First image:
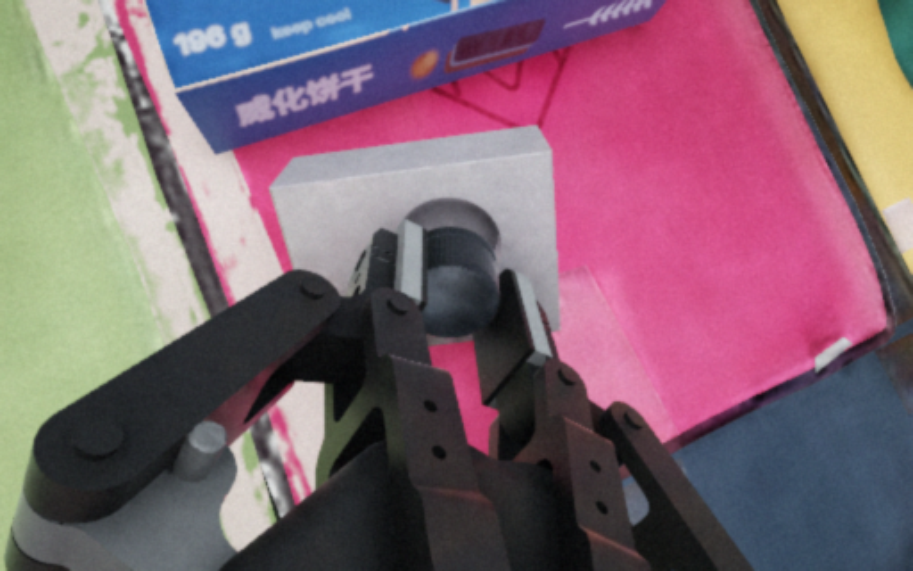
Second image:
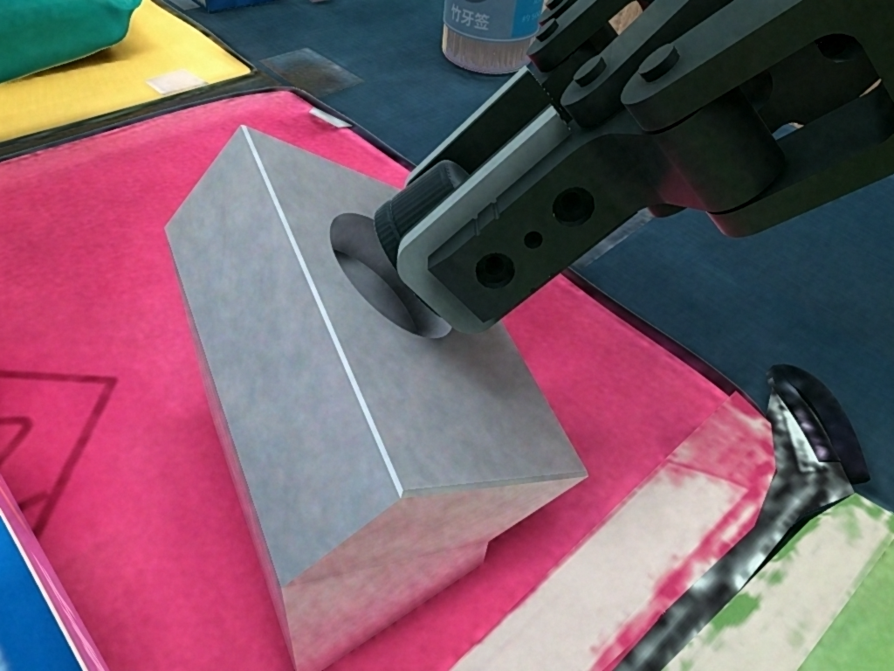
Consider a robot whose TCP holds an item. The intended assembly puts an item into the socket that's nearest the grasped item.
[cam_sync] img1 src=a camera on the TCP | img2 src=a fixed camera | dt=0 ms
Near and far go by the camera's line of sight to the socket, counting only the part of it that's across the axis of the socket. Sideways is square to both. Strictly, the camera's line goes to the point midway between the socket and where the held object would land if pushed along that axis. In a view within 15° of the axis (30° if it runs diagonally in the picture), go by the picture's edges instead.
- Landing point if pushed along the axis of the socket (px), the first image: (450, 260)

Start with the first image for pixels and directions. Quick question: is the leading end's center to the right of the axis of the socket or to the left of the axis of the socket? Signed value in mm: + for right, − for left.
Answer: 0.6
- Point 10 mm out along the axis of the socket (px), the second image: (427, 241)
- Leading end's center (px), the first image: (450, 265)

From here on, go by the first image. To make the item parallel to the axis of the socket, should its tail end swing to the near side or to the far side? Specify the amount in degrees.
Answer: 10° to the near side

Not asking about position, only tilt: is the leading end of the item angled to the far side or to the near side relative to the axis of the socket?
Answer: Near side
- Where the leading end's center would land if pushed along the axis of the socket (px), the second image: (407, 276)
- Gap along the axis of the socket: 3.3 mm

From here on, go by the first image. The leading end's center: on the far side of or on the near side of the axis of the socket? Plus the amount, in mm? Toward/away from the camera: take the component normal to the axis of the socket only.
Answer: 3.9 mm to the far side

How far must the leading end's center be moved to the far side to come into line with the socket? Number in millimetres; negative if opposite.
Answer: -3.9
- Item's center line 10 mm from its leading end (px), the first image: (450, 286)
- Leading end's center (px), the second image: (417, 266)
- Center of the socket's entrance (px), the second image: (394, 273)
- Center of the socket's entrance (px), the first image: (447, 248)
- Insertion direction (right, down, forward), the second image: [-0.67, 0.59, 0.44]

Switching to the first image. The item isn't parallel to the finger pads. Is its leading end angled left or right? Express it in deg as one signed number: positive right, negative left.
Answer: 0
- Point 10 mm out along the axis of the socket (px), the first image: (448, 263)

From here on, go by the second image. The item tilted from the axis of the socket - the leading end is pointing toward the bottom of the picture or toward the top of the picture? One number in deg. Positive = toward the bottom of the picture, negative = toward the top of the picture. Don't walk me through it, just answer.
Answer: -7

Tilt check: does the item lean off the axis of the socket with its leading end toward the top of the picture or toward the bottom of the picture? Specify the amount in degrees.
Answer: 7° up
